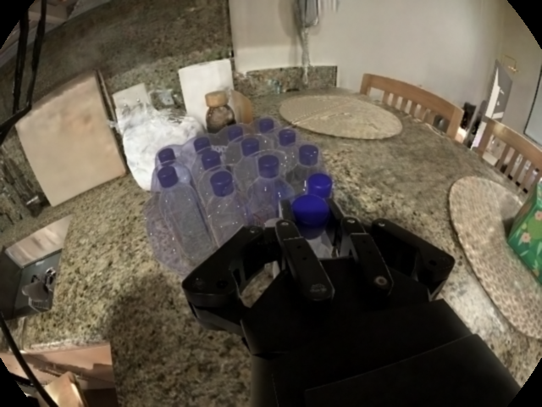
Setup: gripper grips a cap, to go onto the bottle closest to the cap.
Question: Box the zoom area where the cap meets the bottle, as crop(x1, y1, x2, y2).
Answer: crop(250, 190, 350, 290)
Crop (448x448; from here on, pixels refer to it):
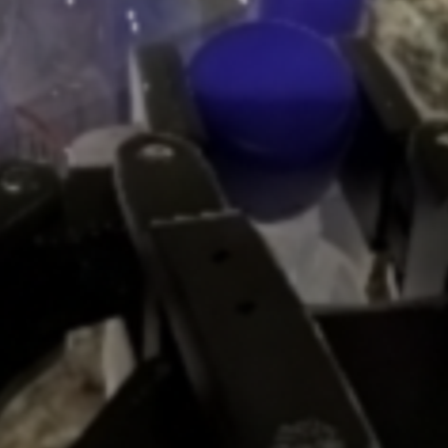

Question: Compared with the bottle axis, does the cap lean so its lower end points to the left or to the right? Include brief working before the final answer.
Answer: Lower end at [256, 150]
20 mm back along its center line: [274, 83]
If it were straight, that would be at [265, 67]
The difference has a component of 10.9 px to the right
At about 6.28 px/mm, that's 10.9 / 6.28 = 1.7 mm
Its top leans asin(1.7 / 20) = 5° that way, so its lower end points to the left
Final answer: left

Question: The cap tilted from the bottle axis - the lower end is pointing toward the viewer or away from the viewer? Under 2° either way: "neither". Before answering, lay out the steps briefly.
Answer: If it were straight, the cap would be seen about 42° from end-on
It's seen about 33° from end-on
Its top leans 42 - 33 = 9° toward the viewer, so its lower end points away from the viewer
Final answer: away

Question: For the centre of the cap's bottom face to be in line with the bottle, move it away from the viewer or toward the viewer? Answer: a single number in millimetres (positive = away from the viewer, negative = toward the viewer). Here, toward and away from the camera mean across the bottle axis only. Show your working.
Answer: Lower end at [256, 150], bottle at [262, 210]
Gap along the axis ≈ 21.0 mm
Pushed straight on, it lands at [248, 223]
Its miss has a component of 14.5 px toward the viewer
Scale that way ≈ 4.11 px/mm
Offset = 14.5 / 4.11 = 3.5 mm
Final answer: +3.5

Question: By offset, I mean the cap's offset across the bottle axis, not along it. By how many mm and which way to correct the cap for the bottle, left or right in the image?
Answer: 2.4 mm right

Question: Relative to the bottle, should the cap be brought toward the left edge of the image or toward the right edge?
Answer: It should be brought toward the right edge.

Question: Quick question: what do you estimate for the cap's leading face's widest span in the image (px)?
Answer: 167 px

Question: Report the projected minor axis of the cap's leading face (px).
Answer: 140 px

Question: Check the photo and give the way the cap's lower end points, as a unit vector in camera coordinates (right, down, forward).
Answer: [0.00, 0.61, 0.80]

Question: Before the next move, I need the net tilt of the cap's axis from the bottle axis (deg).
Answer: 10°
